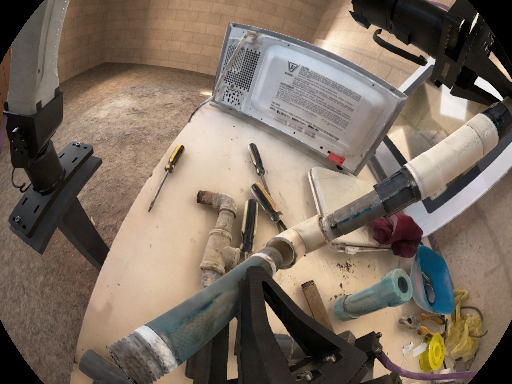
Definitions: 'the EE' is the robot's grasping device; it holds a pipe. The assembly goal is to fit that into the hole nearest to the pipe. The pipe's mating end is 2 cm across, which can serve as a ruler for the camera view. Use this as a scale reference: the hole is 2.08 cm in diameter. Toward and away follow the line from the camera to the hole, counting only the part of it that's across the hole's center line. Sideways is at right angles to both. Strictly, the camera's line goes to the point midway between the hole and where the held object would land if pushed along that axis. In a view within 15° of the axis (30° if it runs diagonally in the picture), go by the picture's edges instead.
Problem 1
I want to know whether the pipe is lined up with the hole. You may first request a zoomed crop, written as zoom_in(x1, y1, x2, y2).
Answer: zoom_in(200, 190, 320, 310)
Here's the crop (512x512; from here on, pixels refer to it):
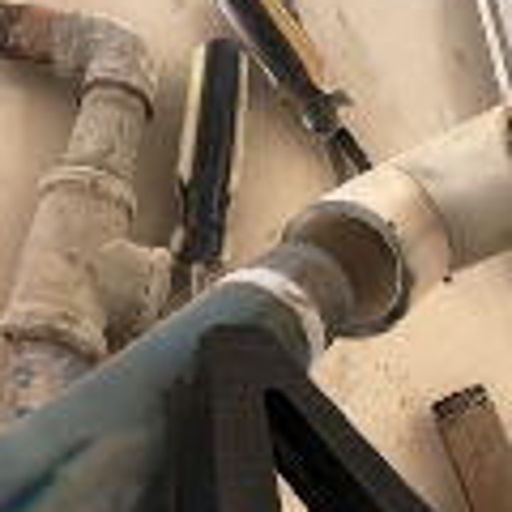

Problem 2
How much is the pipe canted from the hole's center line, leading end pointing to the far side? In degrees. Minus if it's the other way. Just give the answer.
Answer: 1

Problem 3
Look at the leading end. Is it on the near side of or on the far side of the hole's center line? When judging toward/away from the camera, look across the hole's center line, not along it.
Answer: Far side

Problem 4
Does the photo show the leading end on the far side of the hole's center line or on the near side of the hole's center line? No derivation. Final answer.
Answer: Far side

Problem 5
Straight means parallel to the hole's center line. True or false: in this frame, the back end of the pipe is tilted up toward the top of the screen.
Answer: False

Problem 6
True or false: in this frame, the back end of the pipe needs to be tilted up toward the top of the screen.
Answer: True
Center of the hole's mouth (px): (342, 271)
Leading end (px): (301, 294)
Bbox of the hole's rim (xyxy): [291, 215, 397, 325]
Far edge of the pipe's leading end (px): (264, 320)
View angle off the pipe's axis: 34°
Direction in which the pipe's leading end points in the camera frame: [0.47, -0.09, 0.88]
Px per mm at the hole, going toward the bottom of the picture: 5.5
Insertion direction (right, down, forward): [0.53, -0.05, 0.85]
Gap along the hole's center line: 5.1 mm
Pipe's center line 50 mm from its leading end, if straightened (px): (119, 414)
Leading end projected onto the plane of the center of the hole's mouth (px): (314, 285)
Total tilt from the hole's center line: 4°
